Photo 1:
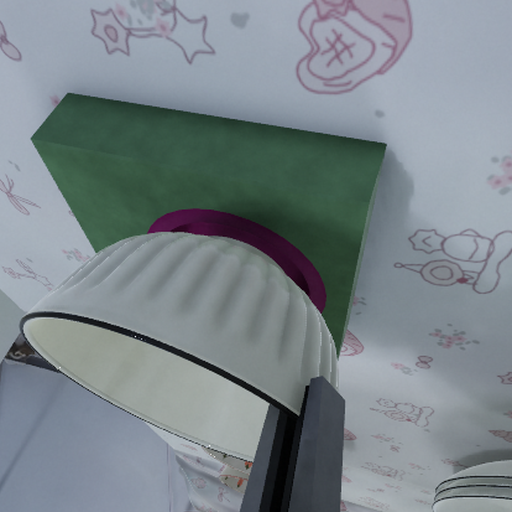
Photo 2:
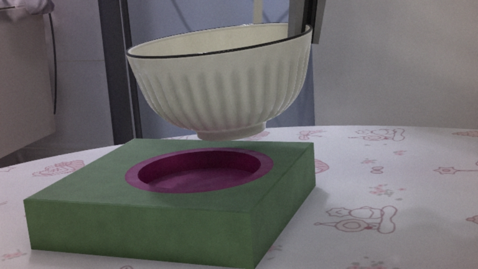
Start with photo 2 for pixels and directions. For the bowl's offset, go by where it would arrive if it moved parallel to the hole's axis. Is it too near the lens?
No
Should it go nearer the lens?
Yes
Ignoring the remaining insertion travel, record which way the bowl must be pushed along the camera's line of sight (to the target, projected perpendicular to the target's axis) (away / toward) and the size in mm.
Toward, 24 mm
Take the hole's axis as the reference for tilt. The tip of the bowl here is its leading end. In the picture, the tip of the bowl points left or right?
right
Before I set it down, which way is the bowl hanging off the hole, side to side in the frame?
Right
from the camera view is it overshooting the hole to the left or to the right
to the right
